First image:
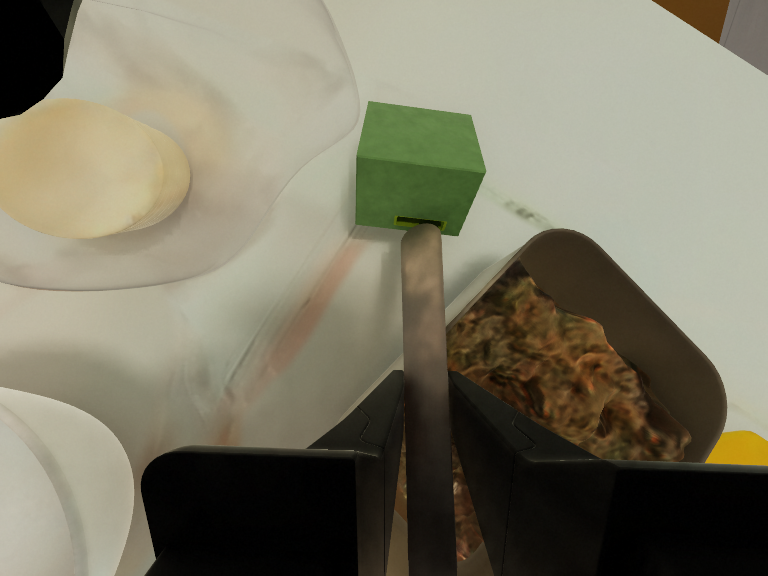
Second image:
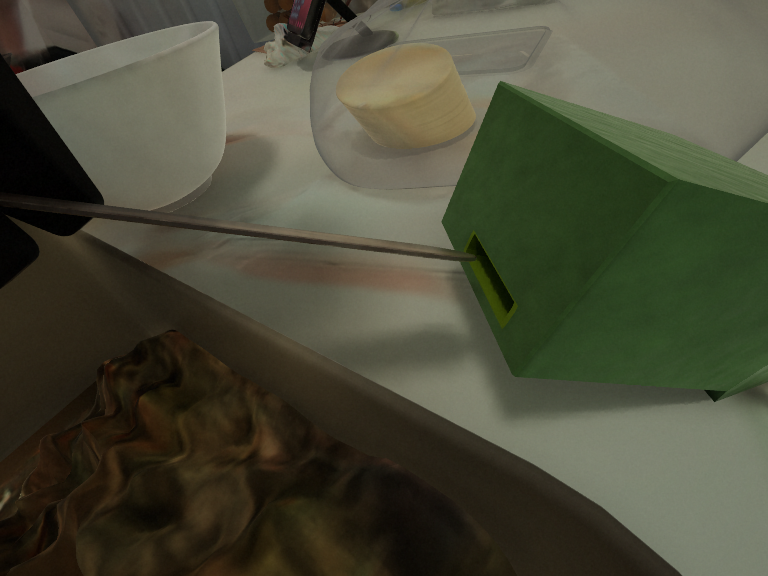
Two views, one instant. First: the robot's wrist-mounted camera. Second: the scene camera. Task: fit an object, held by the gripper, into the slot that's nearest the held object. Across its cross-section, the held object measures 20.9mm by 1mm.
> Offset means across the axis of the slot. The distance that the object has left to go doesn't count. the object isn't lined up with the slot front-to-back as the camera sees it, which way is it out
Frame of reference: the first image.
forward, toward the camera
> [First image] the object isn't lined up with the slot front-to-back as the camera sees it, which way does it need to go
back, away from the camera
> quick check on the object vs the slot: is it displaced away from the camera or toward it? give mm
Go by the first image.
toward the camera, 4 mm
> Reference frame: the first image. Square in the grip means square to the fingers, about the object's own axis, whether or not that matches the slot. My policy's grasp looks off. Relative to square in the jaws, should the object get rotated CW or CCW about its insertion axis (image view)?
CW
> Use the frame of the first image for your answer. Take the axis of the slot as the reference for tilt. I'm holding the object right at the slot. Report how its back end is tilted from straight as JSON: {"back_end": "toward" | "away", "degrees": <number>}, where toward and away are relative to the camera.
{"back_end": "away", "degrees": 2}
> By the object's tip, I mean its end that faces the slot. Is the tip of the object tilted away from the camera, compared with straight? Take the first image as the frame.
No
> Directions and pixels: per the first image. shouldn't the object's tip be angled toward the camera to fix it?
no
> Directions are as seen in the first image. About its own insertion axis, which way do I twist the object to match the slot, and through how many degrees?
Clockwise, through 28 degrees.
